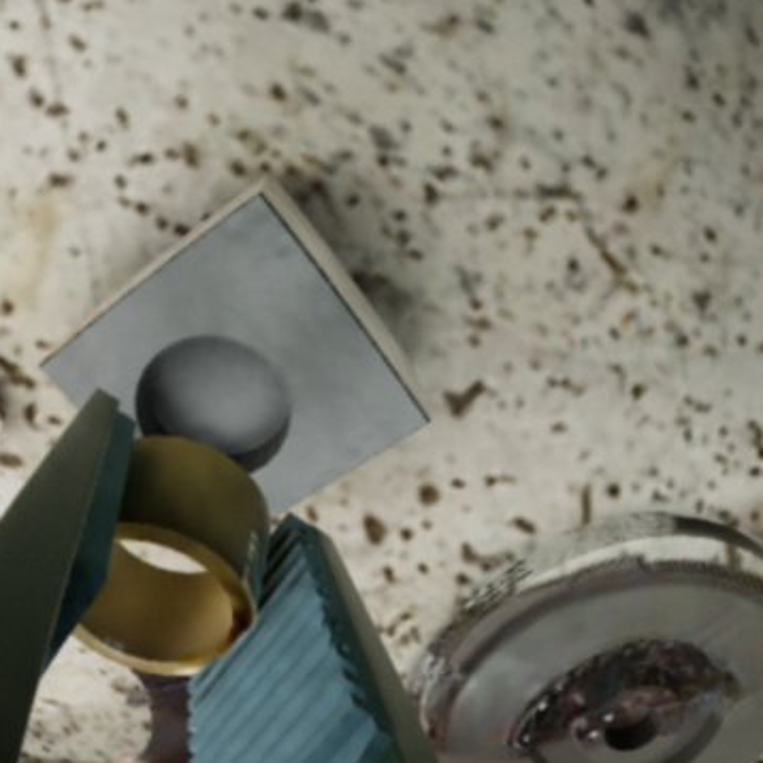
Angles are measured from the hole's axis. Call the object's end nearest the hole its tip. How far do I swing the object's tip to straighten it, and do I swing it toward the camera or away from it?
10°, away from the camera
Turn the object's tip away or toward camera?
away
